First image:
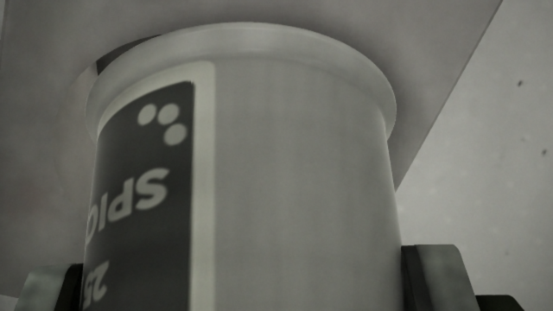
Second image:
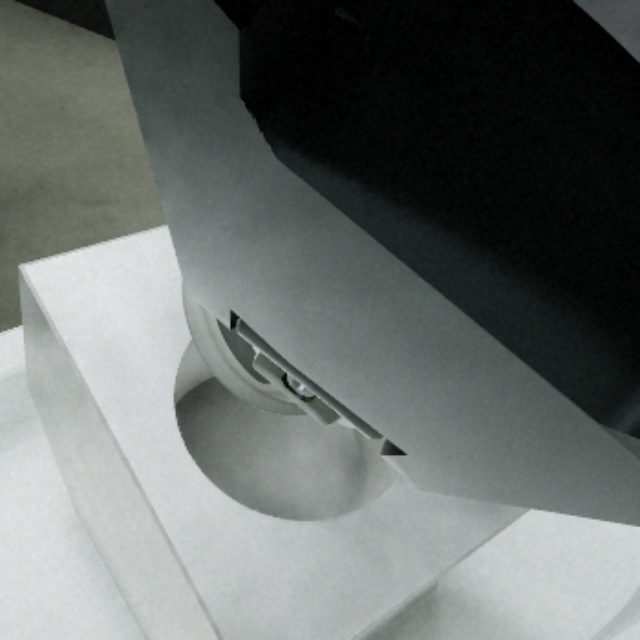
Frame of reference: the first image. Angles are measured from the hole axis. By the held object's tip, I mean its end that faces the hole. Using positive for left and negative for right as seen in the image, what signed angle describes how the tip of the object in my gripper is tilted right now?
3°
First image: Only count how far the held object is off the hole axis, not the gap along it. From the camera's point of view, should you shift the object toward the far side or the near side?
The far side
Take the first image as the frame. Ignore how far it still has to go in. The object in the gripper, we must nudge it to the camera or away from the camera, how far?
Away from the camera, 15.5 mm.
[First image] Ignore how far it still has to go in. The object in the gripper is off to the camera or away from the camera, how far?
To the camera, 15.5 mm.
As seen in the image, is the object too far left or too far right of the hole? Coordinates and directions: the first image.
Too far right
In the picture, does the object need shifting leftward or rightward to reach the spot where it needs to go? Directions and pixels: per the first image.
It needs shifting leftward.
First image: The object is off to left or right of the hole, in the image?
Right
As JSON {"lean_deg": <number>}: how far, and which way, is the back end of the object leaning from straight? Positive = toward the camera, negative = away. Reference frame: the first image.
{"lean_deg": -26}
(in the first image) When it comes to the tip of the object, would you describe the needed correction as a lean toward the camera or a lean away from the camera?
Away
